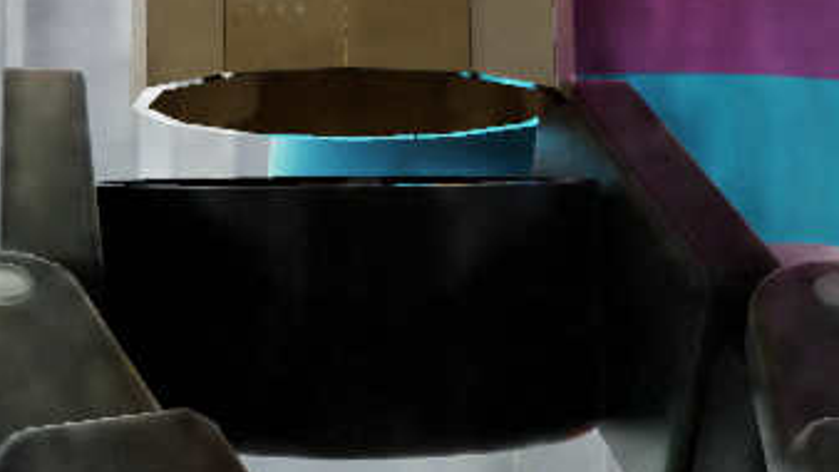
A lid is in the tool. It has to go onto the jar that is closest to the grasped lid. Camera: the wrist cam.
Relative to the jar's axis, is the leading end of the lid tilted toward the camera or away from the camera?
Toward

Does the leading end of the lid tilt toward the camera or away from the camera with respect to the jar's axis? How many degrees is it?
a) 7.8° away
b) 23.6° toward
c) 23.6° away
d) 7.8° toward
d
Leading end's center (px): x=328, y=180
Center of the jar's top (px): x=351, y=109
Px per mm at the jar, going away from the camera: 1.8
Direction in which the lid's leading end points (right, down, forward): [-0.01, -0.99, 0.10]
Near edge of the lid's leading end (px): x=326, y=186
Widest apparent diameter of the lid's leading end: 531 px
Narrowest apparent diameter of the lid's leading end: 12 px

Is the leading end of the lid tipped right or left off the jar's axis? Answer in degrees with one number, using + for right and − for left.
-1.0
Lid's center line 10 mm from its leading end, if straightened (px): x=328, y=302
